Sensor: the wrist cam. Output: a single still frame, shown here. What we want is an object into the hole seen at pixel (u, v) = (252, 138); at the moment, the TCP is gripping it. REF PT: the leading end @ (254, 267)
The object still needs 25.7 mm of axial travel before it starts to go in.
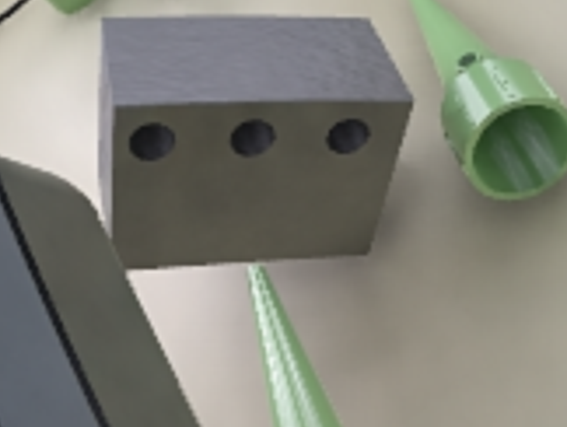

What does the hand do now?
Move the object 7.7 mm right and 13.2 mm to the near side. Then push it straight in.
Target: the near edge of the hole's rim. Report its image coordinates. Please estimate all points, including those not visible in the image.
(247, 121)
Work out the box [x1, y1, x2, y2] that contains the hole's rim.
[229, 120, 275, 156]
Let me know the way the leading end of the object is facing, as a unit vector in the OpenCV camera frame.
[-0.28, -0.79, 0.55]
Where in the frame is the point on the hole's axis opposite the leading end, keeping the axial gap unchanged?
(277, 215)
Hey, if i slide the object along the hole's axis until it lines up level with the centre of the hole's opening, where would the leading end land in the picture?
(232, 189)
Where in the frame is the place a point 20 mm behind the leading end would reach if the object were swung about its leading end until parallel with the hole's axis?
(274, 338)
